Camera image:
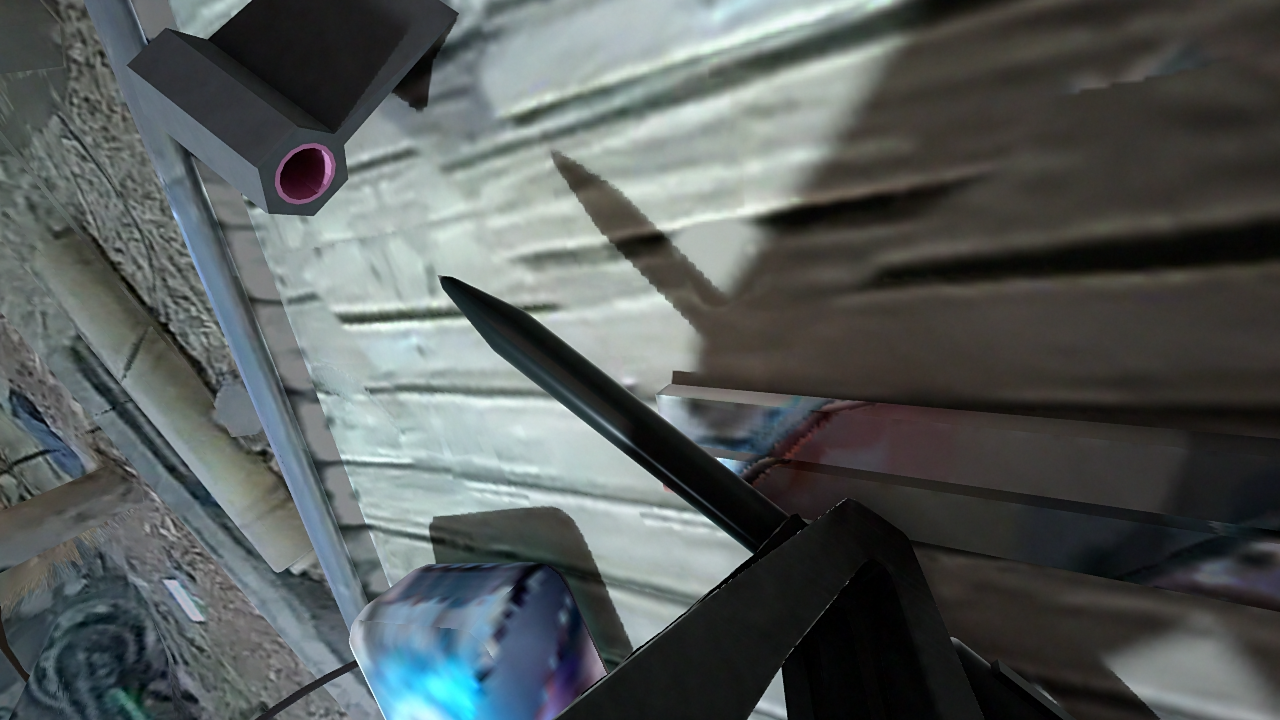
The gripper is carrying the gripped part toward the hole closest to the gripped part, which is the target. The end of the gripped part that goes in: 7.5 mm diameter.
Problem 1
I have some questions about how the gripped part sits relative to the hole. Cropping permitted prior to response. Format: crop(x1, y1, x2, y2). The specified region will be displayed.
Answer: crop(230, 60, 630, 460)
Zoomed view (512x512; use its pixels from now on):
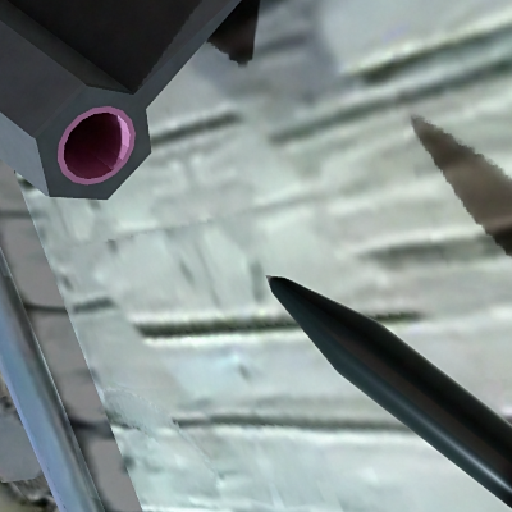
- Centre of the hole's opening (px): [97, 146]
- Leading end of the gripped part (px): [265, 275]
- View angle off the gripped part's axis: 68 degrees
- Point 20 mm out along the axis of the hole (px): [207, 230]
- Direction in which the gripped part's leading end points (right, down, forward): [-0.79, -0.61, 0.08]
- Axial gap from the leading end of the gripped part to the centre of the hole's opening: 30 mm
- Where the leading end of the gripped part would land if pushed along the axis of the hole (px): [99, 147]
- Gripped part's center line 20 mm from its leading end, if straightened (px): [392, 372]
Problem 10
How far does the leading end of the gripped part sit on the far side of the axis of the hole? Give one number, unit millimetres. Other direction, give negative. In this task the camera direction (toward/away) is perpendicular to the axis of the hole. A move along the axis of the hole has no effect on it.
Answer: 0
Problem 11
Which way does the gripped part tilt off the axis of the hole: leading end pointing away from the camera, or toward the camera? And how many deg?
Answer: Toward, 10 degrees
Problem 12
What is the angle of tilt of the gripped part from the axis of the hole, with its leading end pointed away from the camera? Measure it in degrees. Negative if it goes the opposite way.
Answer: -10
